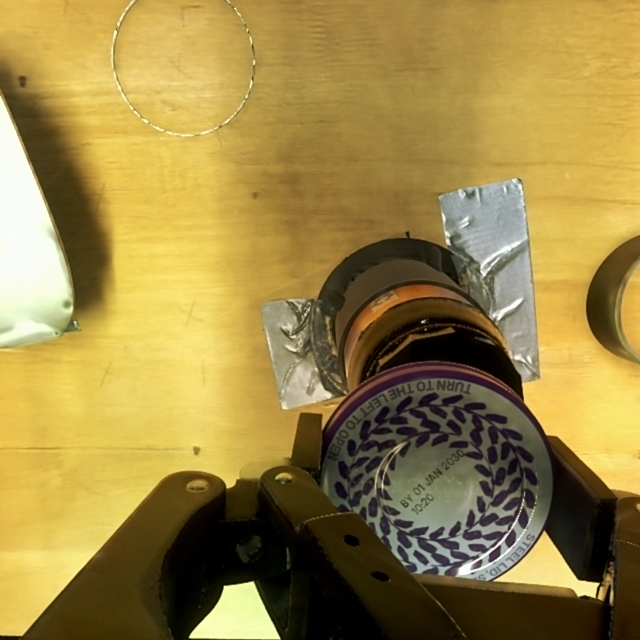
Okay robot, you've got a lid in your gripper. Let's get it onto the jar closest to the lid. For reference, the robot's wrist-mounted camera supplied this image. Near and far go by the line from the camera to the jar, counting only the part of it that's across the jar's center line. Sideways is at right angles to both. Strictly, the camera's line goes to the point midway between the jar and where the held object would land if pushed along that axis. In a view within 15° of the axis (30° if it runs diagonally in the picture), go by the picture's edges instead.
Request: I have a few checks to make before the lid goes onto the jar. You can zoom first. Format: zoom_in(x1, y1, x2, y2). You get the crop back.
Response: zoom_in(230, 230, 600, 600)
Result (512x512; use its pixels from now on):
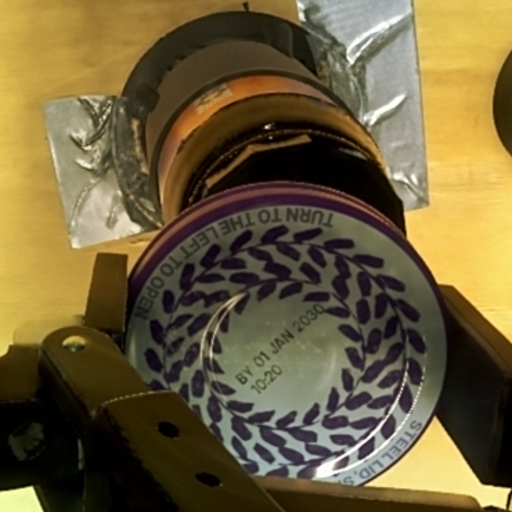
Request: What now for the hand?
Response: Swing the lid's tail end 3 degrees away from the camera, pivoting on its leading end. Move the lid 13.0 mm right and 7.2 mm away from the camera. Then guide it straight on.
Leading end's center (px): (276, 337)
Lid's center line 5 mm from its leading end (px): (280, 348)
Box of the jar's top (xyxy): [187, 141, 409, 347]
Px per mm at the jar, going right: 3.7
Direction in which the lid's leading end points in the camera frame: [0.03, -0.18, 0.98]
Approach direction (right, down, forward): [0.02, -0.23, 0.97]
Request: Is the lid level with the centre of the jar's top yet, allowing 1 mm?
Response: No
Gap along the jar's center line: 49.0 mm
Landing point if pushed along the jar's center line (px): (243, 244)
